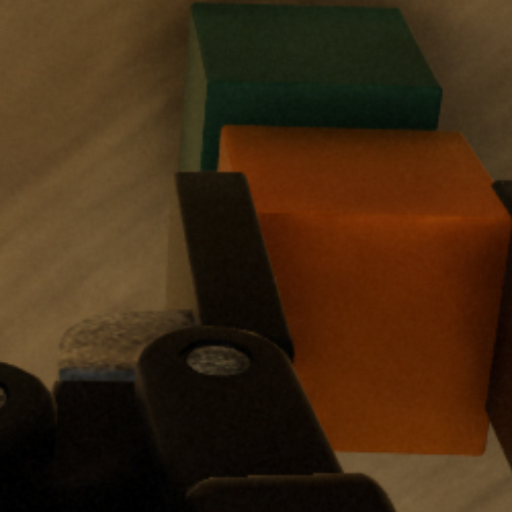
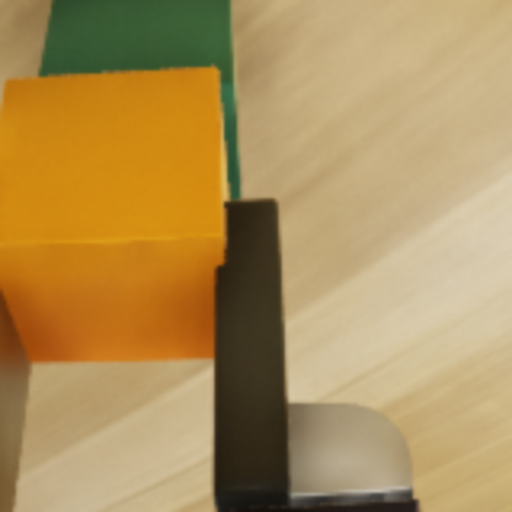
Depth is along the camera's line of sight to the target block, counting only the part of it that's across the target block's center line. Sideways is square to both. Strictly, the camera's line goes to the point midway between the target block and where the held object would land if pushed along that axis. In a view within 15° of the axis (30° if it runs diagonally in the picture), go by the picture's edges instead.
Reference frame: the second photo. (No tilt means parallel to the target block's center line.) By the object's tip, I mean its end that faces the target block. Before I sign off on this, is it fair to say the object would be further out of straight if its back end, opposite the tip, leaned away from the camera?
Yes
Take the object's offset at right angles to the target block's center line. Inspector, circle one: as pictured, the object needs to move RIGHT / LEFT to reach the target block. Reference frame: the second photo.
Right
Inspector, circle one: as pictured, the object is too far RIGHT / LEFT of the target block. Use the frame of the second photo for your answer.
Left
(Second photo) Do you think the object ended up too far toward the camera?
Yes
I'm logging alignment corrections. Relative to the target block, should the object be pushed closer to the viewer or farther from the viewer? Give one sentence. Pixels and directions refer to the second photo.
It should be pushed farther from the viewer.
